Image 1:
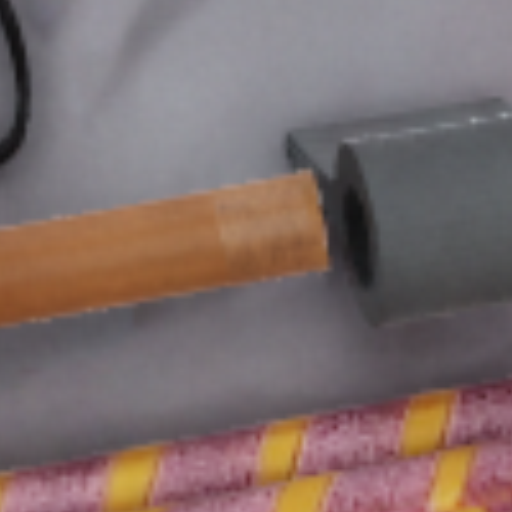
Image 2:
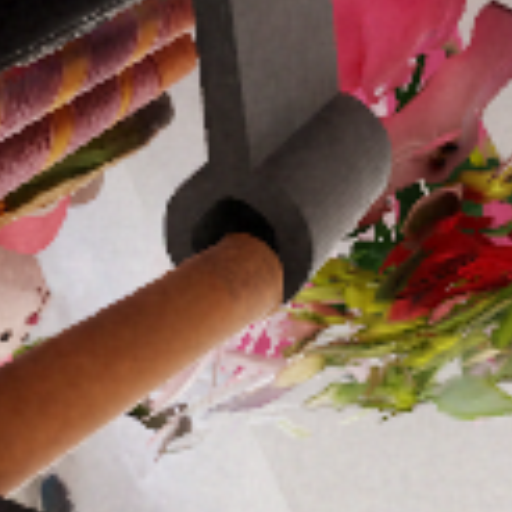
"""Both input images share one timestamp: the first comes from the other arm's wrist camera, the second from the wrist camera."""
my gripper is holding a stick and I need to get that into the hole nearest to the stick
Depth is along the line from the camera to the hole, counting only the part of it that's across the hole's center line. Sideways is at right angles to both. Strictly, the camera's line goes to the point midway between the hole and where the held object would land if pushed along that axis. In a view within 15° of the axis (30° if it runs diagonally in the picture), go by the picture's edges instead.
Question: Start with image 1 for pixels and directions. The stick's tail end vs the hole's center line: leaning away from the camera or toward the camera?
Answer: Away
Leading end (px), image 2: (245, 276)
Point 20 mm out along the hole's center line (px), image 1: (272, 252)
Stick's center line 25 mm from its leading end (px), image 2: (187, 313)
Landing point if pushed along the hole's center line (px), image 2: (261, 259)
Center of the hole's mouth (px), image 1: (358, 237)
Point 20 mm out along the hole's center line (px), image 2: (195, 281)
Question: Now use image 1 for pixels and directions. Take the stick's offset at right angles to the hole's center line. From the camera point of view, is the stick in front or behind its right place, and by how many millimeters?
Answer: In front, 5.3 mm
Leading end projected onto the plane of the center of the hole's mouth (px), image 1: (359, 213)
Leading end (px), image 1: (322, 220)
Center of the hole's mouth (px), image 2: (234, 242)
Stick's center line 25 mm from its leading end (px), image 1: (210, 240)
